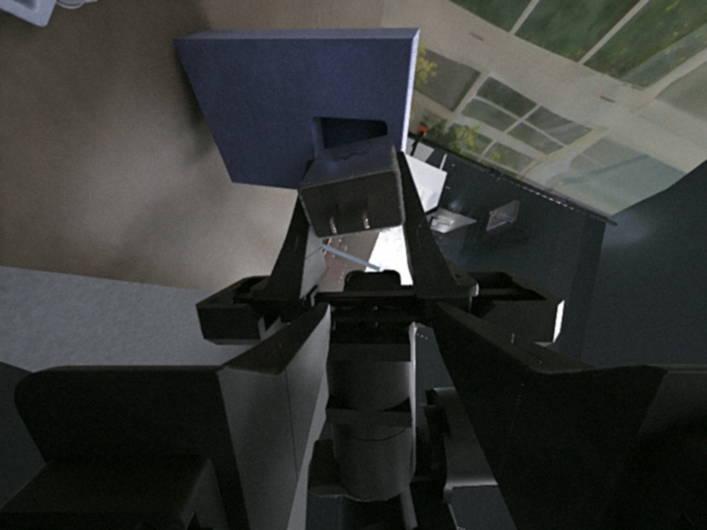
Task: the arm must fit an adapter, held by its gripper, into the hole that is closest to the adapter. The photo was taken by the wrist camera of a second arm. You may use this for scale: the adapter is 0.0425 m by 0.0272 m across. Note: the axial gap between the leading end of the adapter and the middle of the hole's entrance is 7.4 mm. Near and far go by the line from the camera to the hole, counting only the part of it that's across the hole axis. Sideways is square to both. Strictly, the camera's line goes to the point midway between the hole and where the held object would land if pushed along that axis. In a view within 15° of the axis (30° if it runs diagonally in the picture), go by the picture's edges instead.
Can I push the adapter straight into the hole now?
No. Swing the adapter's rear end 5° to the left and 13° away from the viewer, pivoting on its leading end. Twist it 13° clockwise, as seen from its rear end. Move the adapter 11 mm to the left and 4 mm toward the viewer. Then push it straight in.
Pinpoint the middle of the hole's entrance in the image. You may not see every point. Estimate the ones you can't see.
[348, 144]
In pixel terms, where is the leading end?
[358, 167]
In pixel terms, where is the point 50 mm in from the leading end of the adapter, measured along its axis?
[352, 205]
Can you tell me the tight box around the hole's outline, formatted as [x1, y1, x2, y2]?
[309, 116, 388, 171]
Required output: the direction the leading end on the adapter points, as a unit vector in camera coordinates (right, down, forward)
[0.07, -0.62, 0.78]
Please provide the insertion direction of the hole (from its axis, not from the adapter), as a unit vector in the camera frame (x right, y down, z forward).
[0.24, -0.72, 0.65]
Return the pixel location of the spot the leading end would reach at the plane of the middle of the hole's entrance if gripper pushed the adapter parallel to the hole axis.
[361, 161]
